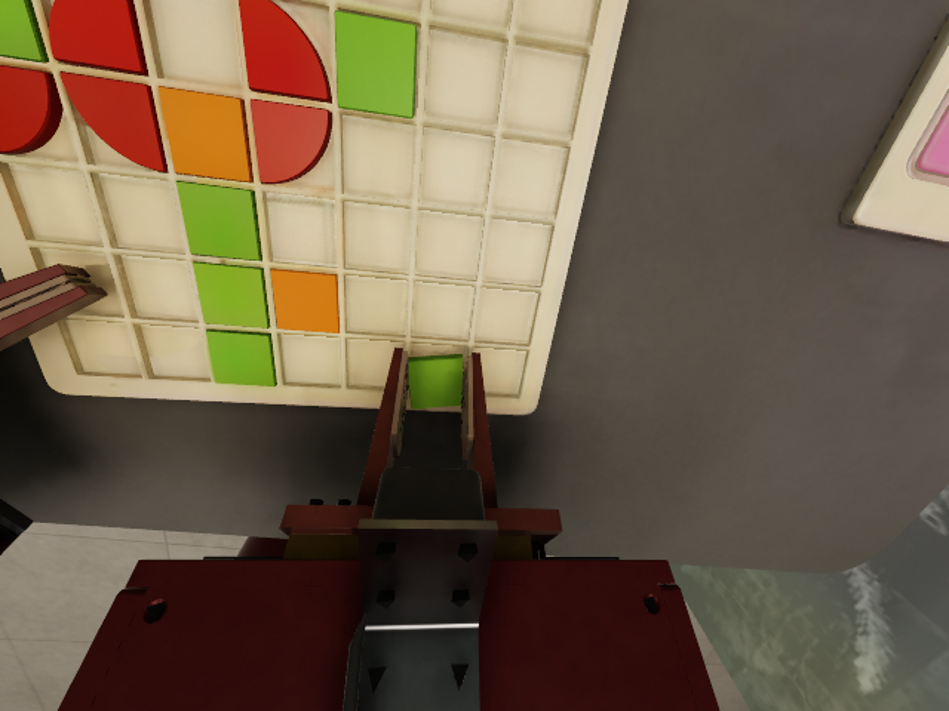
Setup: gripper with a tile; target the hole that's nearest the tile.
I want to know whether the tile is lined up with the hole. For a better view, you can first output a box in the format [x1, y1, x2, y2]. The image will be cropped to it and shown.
[360, 310, 510, 460]
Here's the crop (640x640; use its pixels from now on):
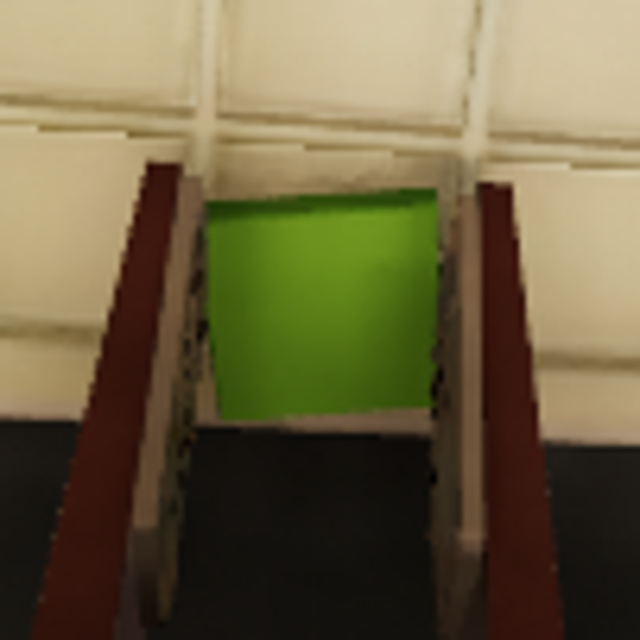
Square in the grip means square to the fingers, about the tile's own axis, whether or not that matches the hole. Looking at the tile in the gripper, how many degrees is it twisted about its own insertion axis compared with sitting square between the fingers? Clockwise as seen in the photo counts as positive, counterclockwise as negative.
-8°
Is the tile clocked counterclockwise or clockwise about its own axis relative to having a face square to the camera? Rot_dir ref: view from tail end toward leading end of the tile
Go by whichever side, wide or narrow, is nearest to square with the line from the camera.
Counterclockwise
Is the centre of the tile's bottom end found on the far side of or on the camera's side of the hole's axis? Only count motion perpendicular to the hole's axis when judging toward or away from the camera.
Far side
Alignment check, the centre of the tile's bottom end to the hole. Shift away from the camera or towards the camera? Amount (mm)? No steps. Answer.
Towards, 5 mm
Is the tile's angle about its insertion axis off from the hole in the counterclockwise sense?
Yes.
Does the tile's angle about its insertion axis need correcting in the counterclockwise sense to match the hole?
No.
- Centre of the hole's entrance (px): (329, 256)
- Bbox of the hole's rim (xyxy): [201, 136, 462, 366]
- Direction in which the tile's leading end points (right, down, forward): [-0.07, -0.43, 0.90]
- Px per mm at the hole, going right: 9.0
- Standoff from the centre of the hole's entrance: 1 mm
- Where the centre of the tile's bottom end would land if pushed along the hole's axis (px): (326, 295)
